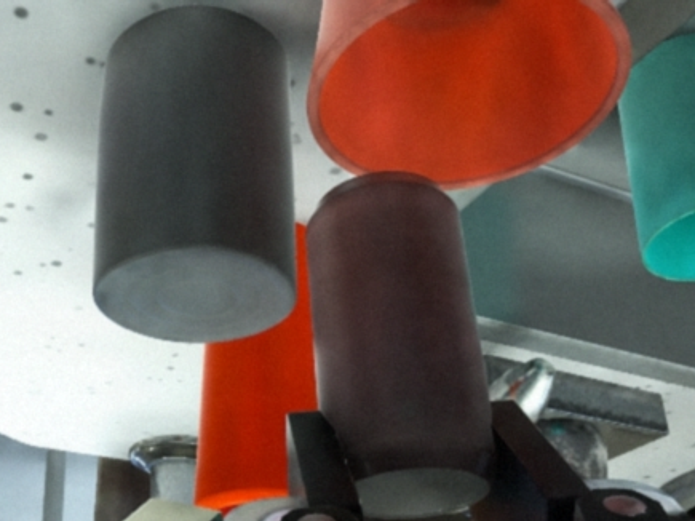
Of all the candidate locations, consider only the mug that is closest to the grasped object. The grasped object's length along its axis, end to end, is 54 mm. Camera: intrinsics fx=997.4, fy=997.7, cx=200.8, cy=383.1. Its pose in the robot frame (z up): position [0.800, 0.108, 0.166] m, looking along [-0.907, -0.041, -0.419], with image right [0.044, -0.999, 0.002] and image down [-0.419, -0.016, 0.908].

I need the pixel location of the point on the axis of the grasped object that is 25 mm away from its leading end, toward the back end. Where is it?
x=393, y=332
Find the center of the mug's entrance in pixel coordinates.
x=464, y=99
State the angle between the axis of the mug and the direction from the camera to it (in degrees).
51
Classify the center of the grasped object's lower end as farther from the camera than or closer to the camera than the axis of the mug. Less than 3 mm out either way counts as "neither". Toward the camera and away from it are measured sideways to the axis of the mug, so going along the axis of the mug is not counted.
neither
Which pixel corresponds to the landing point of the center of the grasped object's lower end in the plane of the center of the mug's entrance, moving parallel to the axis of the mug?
x=370, y=115
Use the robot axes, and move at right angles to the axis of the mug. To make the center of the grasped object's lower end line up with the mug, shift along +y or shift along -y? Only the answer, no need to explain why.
-y
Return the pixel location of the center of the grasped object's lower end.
x=379, y=212
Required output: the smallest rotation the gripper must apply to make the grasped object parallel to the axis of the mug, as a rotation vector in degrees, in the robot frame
[-1, -2, 0]
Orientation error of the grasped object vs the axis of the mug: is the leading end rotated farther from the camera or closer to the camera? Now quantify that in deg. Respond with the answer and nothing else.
1° farther
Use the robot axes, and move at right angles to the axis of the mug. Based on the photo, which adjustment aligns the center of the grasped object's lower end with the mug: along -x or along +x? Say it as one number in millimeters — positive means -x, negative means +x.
-5.4
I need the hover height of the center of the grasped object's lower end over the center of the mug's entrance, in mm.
21.8
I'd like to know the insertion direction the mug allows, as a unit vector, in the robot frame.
[0.00, 0.00, -1.00]
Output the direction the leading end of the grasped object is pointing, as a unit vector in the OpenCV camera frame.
[-0.02, -0.90, 0.44]
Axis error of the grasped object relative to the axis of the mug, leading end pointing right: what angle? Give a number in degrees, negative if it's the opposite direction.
-1
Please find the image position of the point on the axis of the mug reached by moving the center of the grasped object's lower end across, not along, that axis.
x=478, y=196
